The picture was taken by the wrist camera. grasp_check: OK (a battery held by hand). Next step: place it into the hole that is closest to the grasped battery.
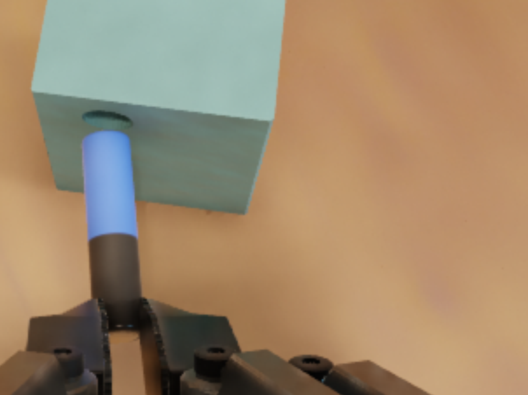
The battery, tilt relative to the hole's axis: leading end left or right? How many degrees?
Left, 12 degrees
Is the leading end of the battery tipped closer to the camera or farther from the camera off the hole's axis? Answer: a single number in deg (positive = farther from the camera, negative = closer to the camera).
7
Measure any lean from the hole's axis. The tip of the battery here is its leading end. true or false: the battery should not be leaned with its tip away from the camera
true
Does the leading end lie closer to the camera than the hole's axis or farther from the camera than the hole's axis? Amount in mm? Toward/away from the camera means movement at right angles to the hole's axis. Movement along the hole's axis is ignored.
Farther, 0.3 mm
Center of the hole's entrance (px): (107, 120)
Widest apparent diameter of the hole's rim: 52 px
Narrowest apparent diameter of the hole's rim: 18 px
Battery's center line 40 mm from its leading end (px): (118, 316)
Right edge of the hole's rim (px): (133, 124)
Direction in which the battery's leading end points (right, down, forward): [-0.05, -0.87, 0.49]
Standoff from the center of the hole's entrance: 3.5 mm
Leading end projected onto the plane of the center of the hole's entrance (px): (107, 120)
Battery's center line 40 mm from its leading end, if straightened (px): (76, 319)
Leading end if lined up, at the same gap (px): (105, 135)
